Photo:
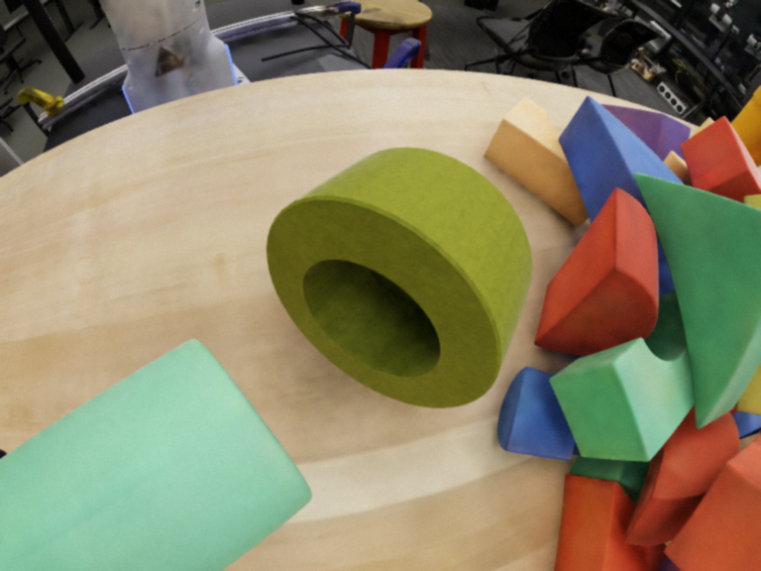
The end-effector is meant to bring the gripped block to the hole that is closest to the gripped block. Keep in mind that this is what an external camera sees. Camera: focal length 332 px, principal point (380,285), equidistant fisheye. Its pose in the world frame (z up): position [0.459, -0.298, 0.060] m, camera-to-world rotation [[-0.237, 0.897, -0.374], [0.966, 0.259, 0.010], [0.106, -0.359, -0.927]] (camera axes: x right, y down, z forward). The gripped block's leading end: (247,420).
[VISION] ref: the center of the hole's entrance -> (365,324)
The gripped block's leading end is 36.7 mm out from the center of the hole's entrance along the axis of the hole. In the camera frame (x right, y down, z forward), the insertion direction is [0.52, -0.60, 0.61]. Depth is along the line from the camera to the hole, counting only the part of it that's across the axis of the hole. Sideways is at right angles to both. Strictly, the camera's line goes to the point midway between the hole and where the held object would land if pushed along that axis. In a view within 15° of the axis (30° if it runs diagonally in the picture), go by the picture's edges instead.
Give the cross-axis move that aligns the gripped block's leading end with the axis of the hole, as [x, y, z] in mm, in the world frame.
[3.7, 3.5, -7.0]
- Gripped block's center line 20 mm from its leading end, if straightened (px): (179,497)
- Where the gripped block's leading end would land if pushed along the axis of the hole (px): (356,297)
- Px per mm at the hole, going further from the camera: 2.1
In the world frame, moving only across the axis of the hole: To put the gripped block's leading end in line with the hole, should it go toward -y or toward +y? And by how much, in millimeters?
4 mm +y
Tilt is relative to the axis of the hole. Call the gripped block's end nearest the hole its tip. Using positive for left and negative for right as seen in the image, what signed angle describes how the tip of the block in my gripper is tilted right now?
-12°
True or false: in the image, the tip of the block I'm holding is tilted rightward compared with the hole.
True
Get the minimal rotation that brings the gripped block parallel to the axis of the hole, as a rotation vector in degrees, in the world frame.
[-2, 5, 11]
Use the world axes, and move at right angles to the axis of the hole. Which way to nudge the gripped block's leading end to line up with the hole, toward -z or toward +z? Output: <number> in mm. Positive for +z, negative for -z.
-7
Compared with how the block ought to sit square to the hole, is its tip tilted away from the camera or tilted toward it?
Away from the camera
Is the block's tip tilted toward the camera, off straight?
No.
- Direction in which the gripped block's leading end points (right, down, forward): [0.65, -0.43, 0.63]
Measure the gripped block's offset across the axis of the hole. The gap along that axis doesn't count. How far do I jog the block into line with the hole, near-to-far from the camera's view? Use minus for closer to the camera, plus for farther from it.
+6 mm
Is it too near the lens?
Yes
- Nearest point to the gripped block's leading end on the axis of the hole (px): (267,441)
